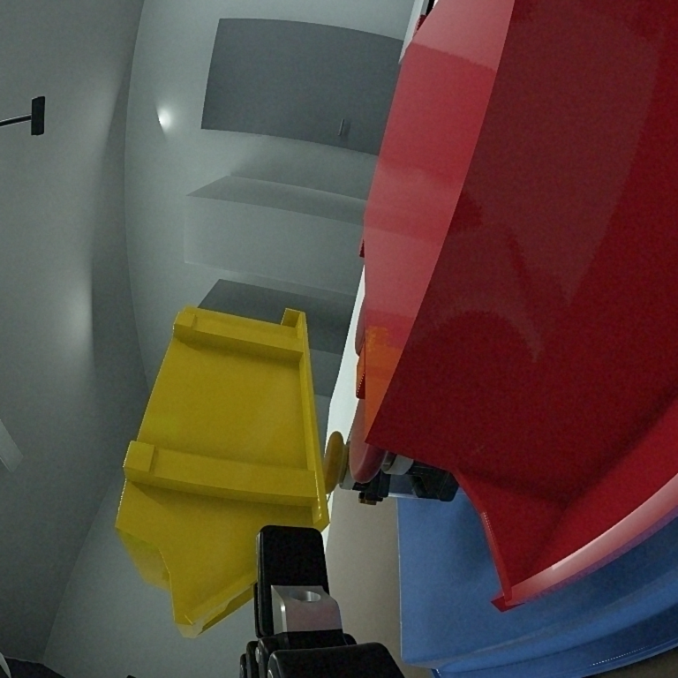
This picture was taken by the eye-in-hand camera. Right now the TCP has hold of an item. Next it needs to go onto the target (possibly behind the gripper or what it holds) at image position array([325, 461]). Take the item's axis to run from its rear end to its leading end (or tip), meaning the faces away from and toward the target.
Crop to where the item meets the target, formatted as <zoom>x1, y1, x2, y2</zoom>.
<zoom>10, 250, 430, 670</zoom>
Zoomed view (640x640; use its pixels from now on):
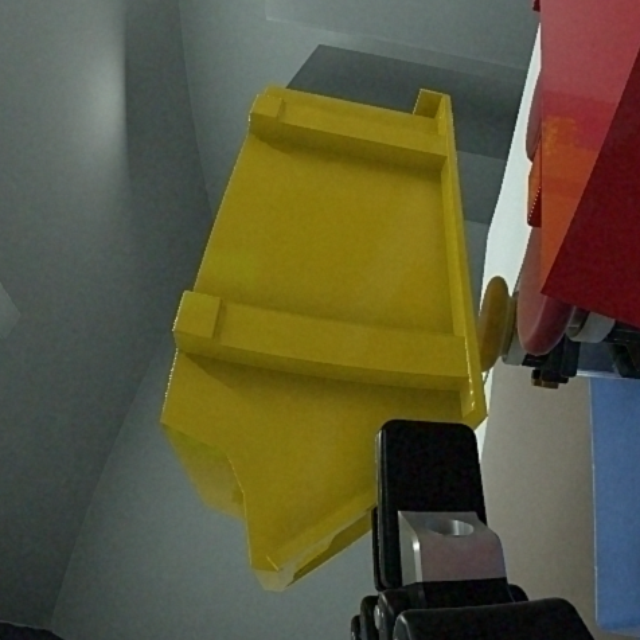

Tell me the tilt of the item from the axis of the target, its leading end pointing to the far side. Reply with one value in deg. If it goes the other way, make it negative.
13.4

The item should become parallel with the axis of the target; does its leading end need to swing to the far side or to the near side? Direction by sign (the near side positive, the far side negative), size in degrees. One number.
13.4

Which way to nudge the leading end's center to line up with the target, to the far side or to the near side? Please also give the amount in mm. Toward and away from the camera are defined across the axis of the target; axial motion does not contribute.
Unclear from this view: somewhere between 4.0 mm to the near side and 18.0 mm to the far side. I'd look again from closer, or from another side.

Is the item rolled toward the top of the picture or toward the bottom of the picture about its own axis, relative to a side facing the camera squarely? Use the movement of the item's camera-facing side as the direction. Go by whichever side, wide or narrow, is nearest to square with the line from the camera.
up

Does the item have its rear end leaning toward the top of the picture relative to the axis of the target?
no

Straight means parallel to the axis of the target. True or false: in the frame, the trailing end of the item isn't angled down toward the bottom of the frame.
False
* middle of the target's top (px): (480, 322)
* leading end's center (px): (421, 306)
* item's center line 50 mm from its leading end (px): (295, 287)
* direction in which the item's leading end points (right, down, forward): [0.93, 0.20, 0.31]
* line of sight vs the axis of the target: 84.2°
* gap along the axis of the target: 24.3 mm
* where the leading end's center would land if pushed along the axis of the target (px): (481, 317)
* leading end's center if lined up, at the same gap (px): (420, 311)
